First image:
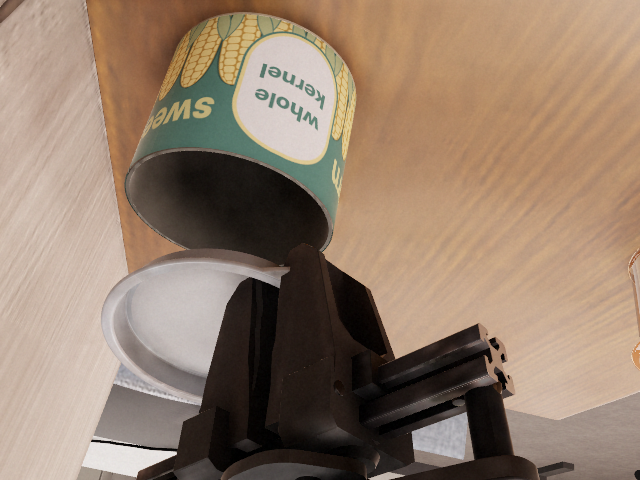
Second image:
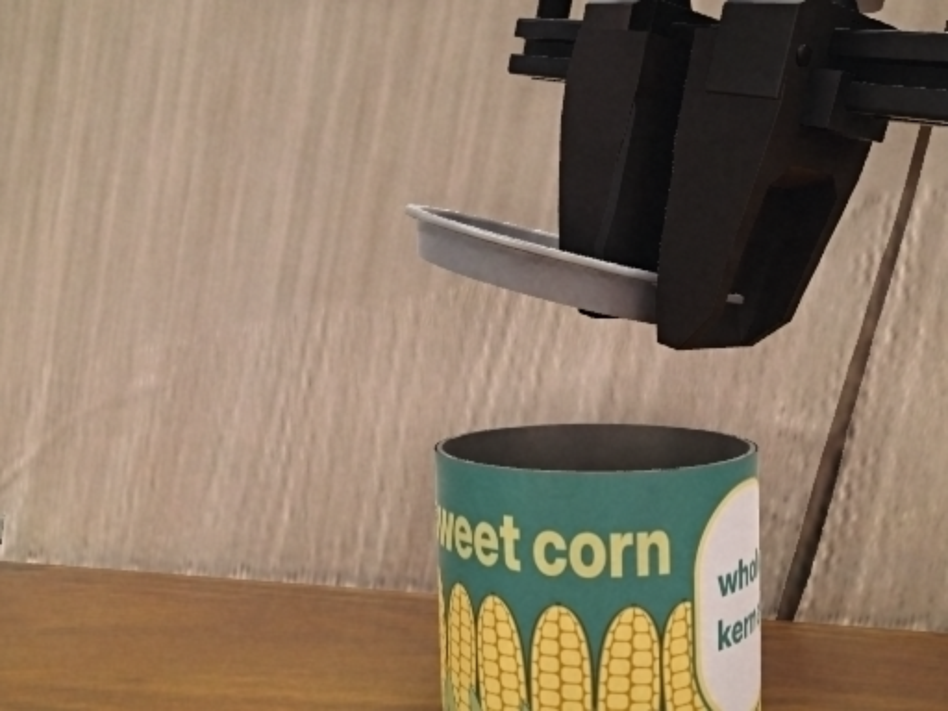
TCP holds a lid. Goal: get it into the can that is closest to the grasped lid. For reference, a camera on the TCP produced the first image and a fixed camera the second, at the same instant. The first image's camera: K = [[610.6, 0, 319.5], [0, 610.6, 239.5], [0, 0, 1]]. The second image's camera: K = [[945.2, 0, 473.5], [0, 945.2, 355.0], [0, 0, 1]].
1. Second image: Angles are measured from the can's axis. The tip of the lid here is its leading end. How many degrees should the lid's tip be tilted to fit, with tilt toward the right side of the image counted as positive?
16°
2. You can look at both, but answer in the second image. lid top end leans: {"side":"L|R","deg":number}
{"side":"R","deg":16}
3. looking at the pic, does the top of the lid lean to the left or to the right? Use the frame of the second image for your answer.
right
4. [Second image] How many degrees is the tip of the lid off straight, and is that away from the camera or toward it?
5°, away from the camera
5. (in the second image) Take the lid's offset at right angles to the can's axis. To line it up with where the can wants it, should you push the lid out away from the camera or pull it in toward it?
Push out
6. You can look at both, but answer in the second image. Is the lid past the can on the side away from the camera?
No
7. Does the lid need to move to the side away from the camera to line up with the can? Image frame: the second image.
Yes
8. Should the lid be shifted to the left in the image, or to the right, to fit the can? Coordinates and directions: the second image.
It should be shifted to the right.
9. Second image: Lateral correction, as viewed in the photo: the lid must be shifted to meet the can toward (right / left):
Right
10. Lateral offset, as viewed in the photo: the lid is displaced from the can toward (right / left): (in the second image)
Left
